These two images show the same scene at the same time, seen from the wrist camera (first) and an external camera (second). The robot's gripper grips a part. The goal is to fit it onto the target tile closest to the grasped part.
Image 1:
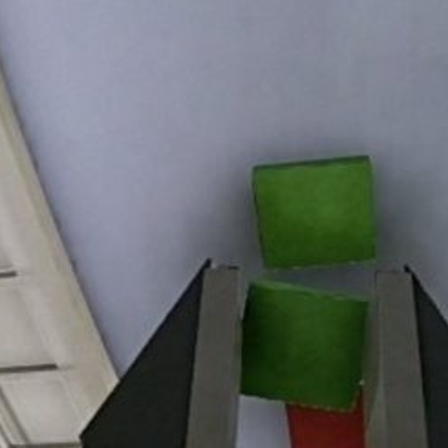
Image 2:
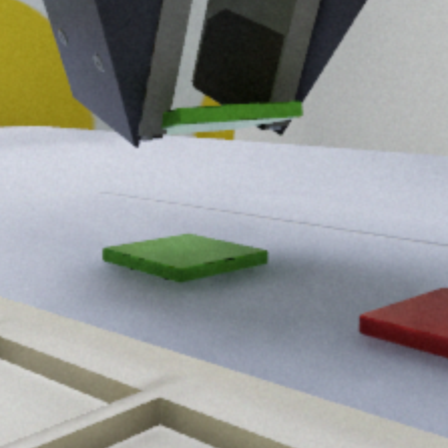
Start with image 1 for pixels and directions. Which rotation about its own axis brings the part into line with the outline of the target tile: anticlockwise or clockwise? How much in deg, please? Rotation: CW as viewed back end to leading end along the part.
17 deg anticlockwise
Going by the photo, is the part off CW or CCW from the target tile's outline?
It's off 17° CW.
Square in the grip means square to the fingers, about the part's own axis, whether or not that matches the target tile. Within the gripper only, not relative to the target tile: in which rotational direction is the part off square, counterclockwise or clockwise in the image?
Clockwise
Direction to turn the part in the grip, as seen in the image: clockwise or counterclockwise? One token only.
counterclockwise
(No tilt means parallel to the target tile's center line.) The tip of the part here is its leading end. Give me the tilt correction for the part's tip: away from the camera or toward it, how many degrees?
Toward the camera, 9°
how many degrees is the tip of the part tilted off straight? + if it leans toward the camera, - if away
-9°
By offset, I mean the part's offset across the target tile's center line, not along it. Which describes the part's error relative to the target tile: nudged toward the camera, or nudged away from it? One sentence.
It's nudged away from the camera.
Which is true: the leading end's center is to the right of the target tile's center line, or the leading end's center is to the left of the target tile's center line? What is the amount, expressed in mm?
4.1 mm left
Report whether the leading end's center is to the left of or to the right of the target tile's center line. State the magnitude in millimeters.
4.1 mm left
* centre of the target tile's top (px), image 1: [316, 218]
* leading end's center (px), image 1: [303, 344]
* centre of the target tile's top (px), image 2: [184, 248]
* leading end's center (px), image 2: [212, 127]
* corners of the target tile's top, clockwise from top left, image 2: [99, 247], [188, 232], [271, 250], [179, 268]
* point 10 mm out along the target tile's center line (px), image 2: [184, 202]
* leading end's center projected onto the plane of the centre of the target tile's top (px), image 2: [211, 262]
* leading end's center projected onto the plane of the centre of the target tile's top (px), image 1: [300, 269]
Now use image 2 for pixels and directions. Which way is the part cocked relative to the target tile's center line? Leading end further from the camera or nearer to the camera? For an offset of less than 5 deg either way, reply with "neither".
nearer
